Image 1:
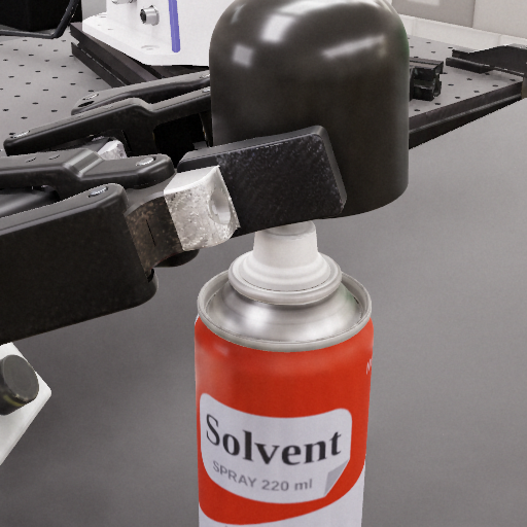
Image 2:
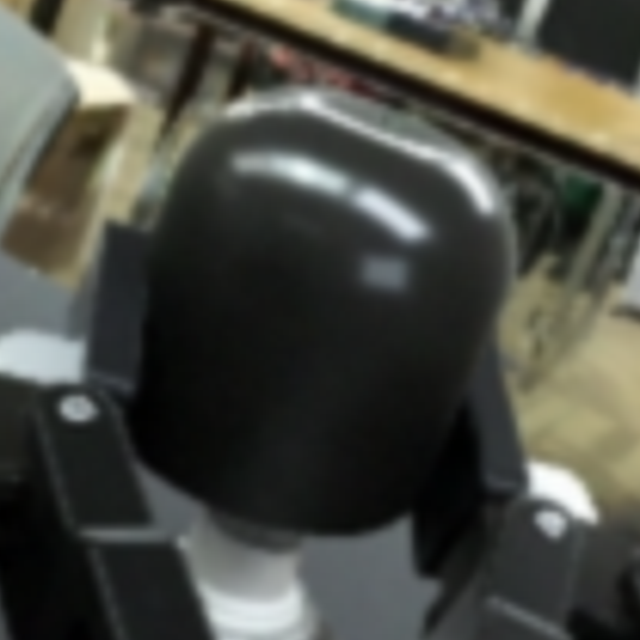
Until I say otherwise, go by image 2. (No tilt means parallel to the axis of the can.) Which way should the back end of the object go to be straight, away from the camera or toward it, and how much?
Away from the camera, 3 degrees.
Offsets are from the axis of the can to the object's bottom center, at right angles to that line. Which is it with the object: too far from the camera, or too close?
Too far from the camera, 5.0 mm.
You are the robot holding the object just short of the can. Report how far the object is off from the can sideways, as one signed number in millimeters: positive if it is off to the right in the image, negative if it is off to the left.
-5.1 mm
